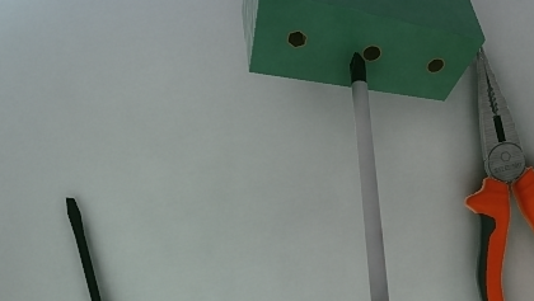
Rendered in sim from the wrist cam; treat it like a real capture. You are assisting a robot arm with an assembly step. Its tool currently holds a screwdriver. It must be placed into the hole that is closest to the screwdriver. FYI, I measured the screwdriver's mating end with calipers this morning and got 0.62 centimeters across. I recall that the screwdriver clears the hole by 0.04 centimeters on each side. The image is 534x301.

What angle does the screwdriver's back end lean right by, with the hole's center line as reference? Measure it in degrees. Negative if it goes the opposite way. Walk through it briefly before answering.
Leading end at [356, 53]
50 mm back along its center line: [367, 170]
If it were straight, that would be at [381, 159]
The difference has a component of 17.2 px left
At about 2.79 px/mm, that's 17.2 / 2.79 = 6.2 mm
Its back end leans asin(6.2 / 50) = 7° that way, so its leading end points right
Answer: -7
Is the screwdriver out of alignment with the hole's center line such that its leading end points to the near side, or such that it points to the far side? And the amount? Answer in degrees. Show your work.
Leading end at [356, 53]
50 mm back along its center line: [367, 170]
If it were straight, that would be at [381, 159]
The difference has a component of 9.0 px to the far side
At about 1.57 px/mm, that's 9.0 / 1.57 = 5.7 mm
Its back end leans asin(5.7 / 50) = 7° that way, so its leading end points to the near side
Answer: 7° to the near side
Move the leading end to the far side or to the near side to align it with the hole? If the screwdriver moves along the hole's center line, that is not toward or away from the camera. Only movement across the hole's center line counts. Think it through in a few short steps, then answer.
Leading end at [356, 53], hole at [371, 53]
Gap along the axis ≈ 0.6 mm
Pushed straight in, it lands at [356, 52]
Its miss has a component of 5.1 px to the near side
Scale that way ≈ 2.04 px/mm
Offset = 5.1 / 2.04 = 2.5 mm
Answer: far side
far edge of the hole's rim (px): [373, 60]
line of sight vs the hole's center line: 44°
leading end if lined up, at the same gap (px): [372, 54]
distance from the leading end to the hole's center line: 6.4 mm
